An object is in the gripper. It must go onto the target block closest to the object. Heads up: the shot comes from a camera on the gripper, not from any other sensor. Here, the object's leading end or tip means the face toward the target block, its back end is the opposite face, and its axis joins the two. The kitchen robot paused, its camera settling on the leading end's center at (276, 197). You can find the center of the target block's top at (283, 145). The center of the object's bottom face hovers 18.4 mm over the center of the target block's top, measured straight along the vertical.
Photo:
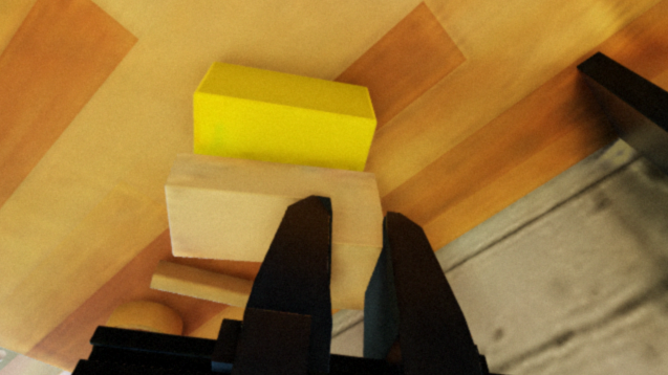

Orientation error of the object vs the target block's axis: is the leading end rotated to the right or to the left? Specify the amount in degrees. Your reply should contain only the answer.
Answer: left, 1 deg
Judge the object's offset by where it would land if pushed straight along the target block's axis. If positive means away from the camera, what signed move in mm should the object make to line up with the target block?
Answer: -8 mm
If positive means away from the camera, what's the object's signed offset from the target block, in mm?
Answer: +8 mm
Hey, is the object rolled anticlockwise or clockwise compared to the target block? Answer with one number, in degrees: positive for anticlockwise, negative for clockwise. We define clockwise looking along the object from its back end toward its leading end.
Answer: 1
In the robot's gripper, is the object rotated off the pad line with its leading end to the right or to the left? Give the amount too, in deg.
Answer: left, 5 deg
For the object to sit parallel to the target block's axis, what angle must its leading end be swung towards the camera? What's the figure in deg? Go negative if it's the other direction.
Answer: -5
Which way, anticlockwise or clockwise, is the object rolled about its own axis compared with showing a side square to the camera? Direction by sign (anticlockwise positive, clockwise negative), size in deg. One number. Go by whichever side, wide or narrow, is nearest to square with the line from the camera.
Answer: -1
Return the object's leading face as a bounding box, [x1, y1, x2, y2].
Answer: [178, 151, 375, 234]
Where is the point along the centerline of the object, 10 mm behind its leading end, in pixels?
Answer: (274, 220)
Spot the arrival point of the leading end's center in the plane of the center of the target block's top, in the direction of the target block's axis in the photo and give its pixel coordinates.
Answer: (280, 164)
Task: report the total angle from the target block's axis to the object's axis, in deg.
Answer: 5 deg
